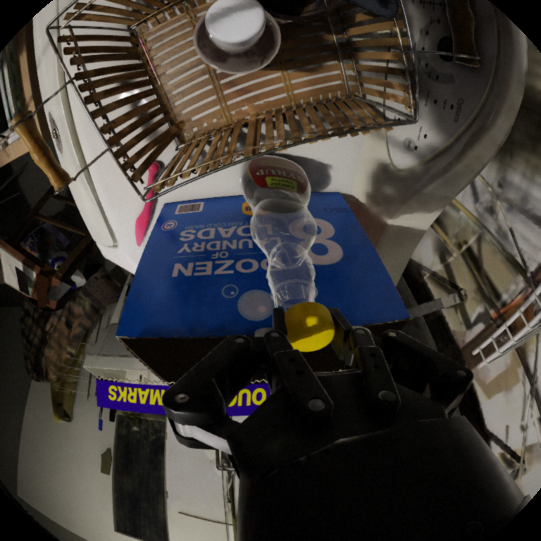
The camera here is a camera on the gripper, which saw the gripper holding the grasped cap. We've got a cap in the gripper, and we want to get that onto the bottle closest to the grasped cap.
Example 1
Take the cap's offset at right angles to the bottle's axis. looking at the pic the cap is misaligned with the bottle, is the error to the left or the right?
to the right
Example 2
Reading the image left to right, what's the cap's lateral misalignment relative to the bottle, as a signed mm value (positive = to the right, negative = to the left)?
+6.5 mm
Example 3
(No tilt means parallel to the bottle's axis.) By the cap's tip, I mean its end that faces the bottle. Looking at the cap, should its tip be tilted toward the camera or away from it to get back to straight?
toward
